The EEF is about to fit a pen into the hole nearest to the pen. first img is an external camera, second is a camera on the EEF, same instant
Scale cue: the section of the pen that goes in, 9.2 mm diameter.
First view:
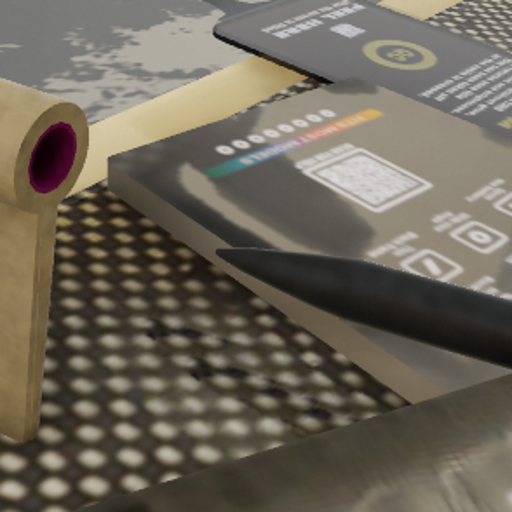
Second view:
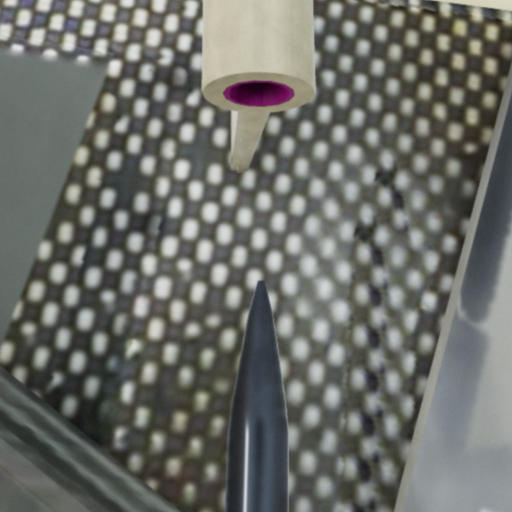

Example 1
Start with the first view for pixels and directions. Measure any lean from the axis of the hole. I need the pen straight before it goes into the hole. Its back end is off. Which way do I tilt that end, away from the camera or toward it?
Away from the camera.
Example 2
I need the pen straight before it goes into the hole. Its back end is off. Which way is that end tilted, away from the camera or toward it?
Toward the camera.
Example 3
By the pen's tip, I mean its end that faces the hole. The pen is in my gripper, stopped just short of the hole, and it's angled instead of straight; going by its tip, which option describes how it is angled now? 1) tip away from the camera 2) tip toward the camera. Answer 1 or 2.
1
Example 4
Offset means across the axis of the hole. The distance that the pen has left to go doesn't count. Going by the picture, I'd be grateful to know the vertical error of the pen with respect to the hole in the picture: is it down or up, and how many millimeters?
Down, 5.0 mm
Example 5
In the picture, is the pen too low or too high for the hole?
It's too low in the picture.
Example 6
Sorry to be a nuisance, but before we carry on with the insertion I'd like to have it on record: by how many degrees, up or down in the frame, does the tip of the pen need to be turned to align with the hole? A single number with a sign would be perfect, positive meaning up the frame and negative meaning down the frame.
+3.8°
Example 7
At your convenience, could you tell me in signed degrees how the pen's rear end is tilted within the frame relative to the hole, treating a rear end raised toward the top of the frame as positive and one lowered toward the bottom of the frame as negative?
+3.8°
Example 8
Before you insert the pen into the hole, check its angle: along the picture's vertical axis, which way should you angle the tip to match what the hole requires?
Up
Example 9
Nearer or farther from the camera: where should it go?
nearer
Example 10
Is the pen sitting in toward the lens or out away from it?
out
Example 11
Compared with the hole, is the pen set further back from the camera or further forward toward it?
Further back
